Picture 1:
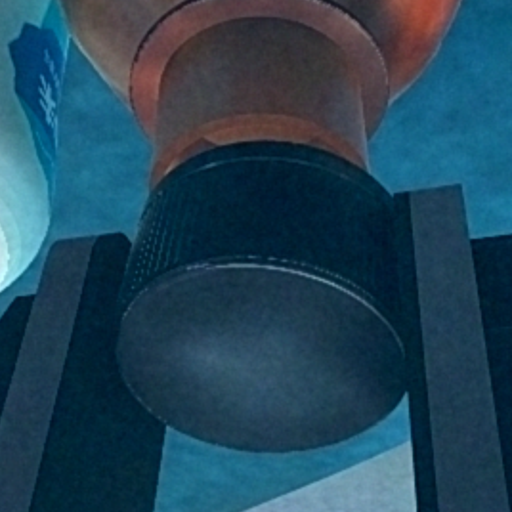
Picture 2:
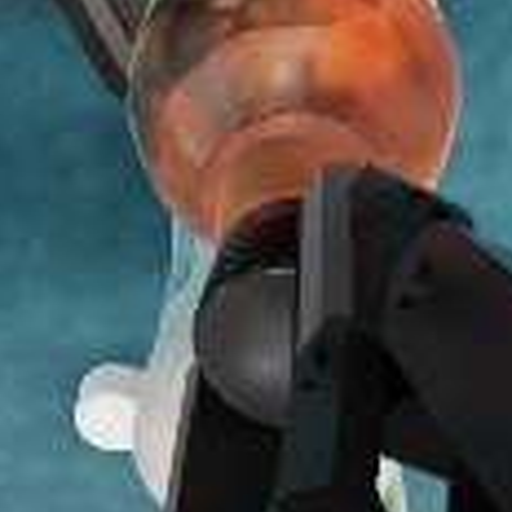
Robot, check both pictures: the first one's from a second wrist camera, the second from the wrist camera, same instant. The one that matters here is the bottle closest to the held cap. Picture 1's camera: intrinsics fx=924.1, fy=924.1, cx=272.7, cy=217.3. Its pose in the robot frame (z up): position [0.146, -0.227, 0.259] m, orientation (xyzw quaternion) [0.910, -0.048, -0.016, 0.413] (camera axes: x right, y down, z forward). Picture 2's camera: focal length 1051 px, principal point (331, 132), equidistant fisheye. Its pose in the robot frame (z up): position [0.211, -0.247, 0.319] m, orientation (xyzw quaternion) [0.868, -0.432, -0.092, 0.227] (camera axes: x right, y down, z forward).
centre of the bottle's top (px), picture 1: (260, 196)
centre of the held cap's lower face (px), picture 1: (273, 248)
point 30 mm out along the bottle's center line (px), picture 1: (260, 438)
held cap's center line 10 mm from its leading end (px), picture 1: (266, 315)
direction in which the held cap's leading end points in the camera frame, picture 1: [0.07, -0.66, 0.75]
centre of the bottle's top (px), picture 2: (296, 258)
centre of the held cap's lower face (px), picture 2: (313, 283)
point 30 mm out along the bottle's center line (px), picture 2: (298, 391)
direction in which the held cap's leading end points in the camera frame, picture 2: [0.11, -0.45, 0.89]
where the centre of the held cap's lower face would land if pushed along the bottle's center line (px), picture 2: (312, 260)
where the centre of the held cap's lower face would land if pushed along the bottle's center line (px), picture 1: (272, 208)
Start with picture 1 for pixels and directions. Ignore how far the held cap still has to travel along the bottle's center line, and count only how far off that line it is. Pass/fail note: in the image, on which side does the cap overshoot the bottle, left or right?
Right
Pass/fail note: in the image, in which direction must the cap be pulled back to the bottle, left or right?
Left
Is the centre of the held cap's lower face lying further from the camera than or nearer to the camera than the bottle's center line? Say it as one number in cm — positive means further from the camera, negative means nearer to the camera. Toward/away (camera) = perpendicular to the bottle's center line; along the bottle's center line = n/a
0.21
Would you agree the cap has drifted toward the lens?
No
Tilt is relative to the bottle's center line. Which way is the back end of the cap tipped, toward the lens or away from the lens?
Toward the lens
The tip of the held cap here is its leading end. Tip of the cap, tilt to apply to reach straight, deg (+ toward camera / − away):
7°
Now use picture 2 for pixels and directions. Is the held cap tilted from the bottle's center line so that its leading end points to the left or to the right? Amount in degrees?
9° right
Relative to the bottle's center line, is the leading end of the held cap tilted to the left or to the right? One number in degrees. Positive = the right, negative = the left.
9
